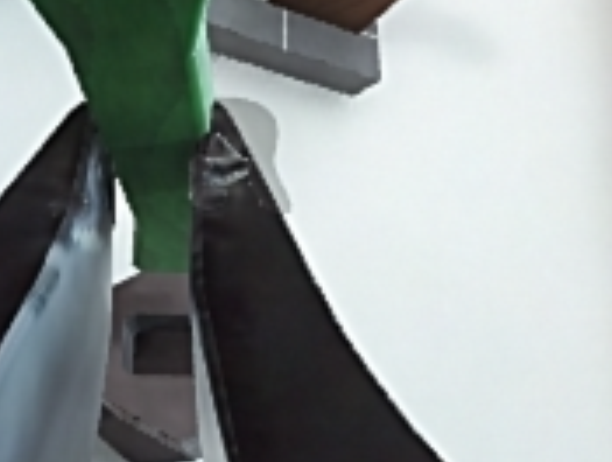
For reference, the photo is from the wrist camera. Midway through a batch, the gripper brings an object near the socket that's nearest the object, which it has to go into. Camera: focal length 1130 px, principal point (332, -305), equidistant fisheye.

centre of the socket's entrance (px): (180, 345)
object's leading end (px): (194, 245)
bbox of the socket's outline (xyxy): [121, 312, 239, 376]
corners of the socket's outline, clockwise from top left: (123, 312), (238, 314), (239, 376), (121, 374)
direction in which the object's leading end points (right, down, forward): [-0.03, 0.68, 0.73]

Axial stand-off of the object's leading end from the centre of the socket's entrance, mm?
Hard to tell from nearly end-on: roughly 24 to 44 mm. A side view would settle it.
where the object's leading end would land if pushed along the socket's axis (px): (209, 301)
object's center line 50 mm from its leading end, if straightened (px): (156, 94)

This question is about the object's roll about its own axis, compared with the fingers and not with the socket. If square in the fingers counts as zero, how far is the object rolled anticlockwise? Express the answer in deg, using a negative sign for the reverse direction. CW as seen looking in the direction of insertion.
-1

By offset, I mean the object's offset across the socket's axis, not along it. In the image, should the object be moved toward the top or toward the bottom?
Bottom

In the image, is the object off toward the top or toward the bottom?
Top
